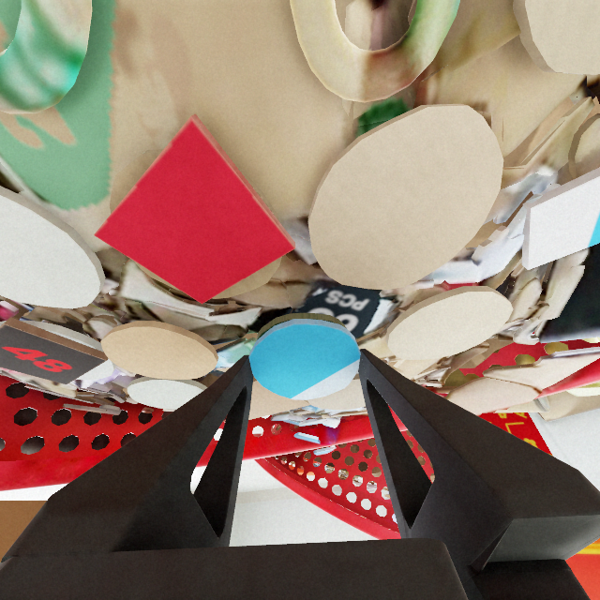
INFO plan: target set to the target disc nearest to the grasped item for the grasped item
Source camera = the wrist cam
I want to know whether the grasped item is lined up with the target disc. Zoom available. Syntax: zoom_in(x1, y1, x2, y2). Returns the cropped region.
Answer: zoom_in(220, 300, 380, 460)
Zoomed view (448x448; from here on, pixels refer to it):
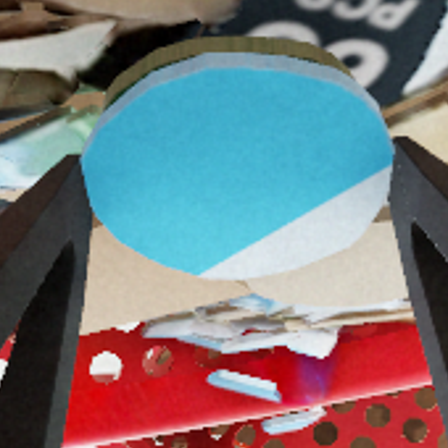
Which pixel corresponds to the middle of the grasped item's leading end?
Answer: (238, 169)
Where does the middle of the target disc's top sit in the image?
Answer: (235, 134)
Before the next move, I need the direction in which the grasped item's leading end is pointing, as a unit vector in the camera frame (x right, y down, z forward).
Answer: [-0.03, -0.52, 0.85]
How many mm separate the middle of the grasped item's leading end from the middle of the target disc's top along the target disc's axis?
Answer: 8 mm
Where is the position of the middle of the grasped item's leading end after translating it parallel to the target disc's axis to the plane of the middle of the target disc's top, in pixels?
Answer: (235, 132)
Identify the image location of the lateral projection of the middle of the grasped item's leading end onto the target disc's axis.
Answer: (237, 171)
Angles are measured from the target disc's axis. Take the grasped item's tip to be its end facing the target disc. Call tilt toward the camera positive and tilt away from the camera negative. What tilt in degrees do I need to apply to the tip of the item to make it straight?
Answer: +15°
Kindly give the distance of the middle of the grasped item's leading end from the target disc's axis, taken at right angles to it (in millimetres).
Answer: 1
